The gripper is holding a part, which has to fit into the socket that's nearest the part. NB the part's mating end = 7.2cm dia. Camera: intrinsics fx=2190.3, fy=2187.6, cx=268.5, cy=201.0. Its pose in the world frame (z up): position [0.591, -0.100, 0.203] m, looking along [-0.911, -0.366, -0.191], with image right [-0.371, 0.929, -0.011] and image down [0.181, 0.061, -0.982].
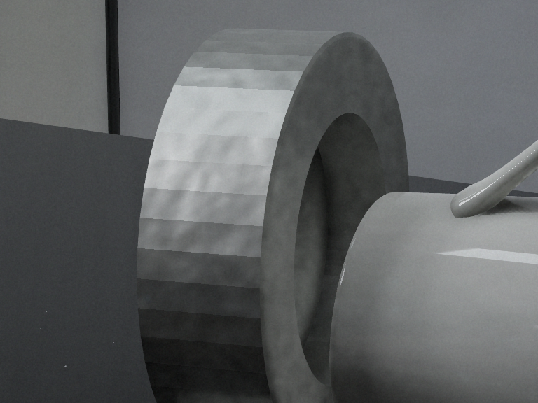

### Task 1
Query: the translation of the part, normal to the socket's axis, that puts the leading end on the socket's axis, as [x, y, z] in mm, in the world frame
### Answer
[-10.1, 0.0, 15.5]

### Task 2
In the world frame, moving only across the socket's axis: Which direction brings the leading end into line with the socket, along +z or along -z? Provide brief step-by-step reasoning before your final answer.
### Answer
Move toward the bottom of the picture ≈ -17.5 mm, along [0.24, 0.00, -0.97]
Move to the far side ≈ 6.1 mm, along [-0.97, 0.00, -0.24]
z: -17.5 × -0.97 + 6.1 × -0.24 = 15.5 mm
=> +z

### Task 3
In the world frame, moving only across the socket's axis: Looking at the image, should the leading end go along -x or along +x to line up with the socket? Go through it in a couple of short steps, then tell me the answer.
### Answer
Move toward the bottom of the picture ≈ -17.5 mm, along [0.24, 0.00, -0.97]
Move to the far side ≈ 6.1 mm, along [-0.97, 0.00, -0.24]
x: -17.5 × 0.24 + 6.1 × -0.97 = -10.1 mm
=> -x

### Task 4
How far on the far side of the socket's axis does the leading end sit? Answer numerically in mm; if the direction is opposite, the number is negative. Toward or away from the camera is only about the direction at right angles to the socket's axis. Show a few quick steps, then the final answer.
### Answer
Leading end at (376, 315), socket at (343, 249)
Gap along the axis ≈ 13.4 mm
Pushed straight in, it lands at (330, 311)
Its miss has a component of 7.3 px to the near side
Scale that way ≈ 1.21 px/mm
Offset = 7.3 / 1.21 = 6.0 mm
=> -6.0

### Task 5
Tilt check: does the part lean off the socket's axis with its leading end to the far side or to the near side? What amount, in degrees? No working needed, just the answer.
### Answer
far side, 2°

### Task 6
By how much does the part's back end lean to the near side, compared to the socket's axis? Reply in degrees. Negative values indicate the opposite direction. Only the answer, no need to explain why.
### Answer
2

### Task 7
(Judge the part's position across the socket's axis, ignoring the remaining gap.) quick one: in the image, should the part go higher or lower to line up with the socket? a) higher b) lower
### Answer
a

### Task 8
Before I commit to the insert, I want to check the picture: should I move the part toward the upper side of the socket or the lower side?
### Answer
Move it toward the upper side in the picture.

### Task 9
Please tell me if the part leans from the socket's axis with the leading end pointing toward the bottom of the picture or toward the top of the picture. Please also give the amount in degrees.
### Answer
up, 4°

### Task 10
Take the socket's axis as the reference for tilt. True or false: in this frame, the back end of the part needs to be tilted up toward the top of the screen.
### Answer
True

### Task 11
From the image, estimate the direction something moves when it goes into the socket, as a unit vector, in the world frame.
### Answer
[0.00, -1.00, 0.00]

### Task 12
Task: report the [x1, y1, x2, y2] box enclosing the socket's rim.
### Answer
[293, 113, 387, 386]

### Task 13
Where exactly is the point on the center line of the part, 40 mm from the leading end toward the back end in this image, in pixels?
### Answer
(516, 336)

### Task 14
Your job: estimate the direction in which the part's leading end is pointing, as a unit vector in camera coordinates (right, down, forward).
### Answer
[-0.91, -0.12, 0.40]

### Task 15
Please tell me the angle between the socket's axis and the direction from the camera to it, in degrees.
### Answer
71°
